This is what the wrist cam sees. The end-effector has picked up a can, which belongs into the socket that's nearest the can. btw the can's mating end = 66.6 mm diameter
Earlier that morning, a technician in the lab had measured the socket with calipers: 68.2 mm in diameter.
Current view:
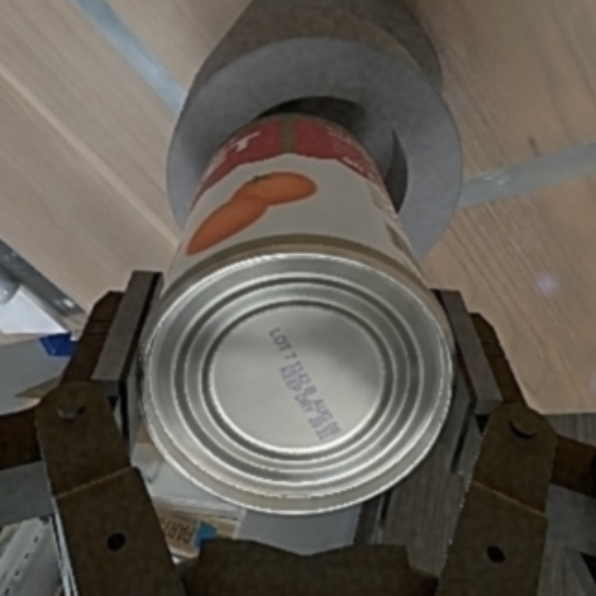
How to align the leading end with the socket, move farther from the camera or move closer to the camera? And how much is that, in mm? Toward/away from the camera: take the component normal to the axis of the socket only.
Closer, 3.7 mm
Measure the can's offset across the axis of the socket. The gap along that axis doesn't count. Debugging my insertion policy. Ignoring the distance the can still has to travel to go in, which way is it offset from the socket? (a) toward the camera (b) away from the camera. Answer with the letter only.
b
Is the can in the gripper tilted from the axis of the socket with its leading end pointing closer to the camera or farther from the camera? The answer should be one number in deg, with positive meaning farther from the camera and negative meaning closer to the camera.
6.6
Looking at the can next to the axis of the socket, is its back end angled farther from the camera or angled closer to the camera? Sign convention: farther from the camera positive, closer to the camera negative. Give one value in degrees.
-6.6
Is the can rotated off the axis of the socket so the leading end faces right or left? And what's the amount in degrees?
Right, 0.3 degrees
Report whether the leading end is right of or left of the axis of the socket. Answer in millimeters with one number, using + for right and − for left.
-9.6
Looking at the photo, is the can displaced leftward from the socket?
Yes
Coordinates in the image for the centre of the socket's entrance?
(316, 184)
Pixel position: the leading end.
(291, 202)
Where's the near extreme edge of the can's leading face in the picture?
(282, 113)
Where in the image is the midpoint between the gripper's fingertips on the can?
(294, 309)
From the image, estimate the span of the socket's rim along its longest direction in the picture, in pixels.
185 px
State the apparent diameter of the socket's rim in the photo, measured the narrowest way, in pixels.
165 px
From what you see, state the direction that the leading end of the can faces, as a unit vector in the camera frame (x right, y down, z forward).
[-0.03, -0.33, 0.94]
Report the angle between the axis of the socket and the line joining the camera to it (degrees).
27.7 degrees
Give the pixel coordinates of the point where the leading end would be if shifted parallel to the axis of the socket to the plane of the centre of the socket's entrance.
(291, 195)
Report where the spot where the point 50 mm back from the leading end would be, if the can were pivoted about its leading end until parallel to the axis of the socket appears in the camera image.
(296, 287)
